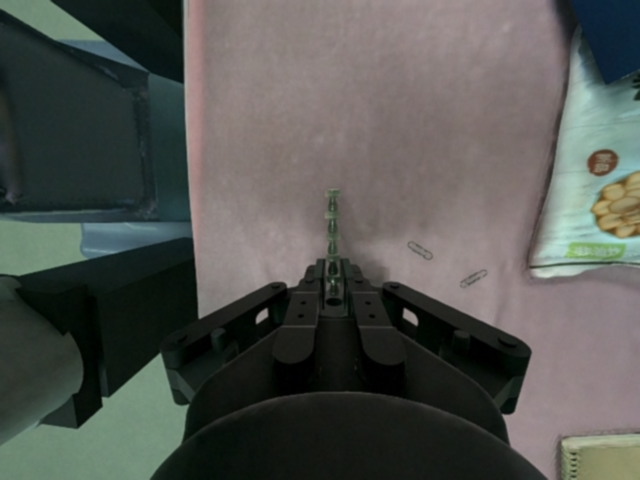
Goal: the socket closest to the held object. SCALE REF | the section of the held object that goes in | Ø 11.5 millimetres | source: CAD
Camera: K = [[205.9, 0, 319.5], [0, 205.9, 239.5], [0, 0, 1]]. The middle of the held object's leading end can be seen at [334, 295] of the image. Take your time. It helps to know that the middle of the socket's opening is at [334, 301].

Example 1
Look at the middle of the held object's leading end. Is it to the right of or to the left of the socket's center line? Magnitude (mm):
0.0 mm
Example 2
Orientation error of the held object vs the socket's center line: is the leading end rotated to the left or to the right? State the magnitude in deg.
0 deg
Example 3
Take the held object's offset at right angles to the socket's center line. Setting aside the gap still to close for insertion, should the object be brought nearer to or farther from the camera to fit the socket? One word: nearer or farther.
nearer
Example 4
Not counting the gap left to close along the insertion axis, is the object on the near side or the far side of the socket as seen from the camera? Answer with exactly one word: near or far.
far
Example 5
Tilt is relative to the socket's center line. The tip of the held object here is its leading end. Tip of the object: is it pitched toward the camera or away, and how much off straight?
Toward, 7°
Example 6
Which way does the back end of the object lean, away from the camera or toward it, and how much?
Away from the camera, 7 degrees.
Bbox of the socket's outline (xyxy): [325, 297, 342, 306]
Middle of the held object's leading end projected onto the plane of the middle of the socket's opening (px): [334, 299]
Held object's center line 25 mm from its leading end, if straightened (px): [333, 264]
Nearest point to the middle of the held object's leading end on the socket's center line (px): [334, 297]
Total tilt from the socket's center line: 7 deg
